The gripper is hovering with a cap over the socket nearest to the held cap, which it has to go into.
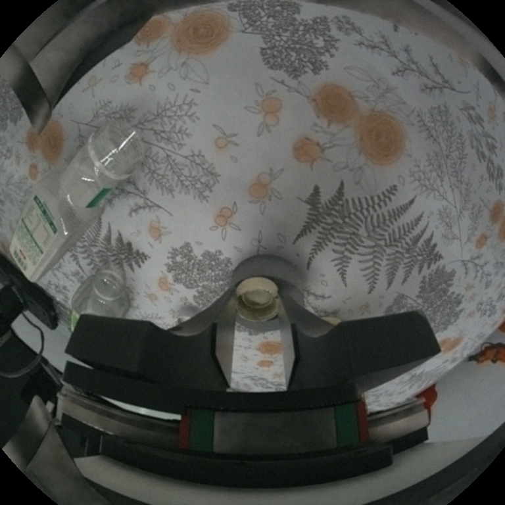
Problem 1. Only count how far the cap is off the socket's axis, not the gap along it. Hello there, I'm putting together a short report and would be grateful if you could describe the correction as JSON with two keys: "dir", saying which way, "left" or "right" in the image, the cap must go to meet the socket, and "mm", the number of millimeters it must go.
{"dir": "right", "mm": 6}
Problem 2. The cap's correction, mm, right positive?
6 mm
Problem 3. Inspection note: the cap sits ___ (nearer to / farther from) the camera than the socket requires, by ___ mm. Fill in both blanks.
Nearer to, 19 mm
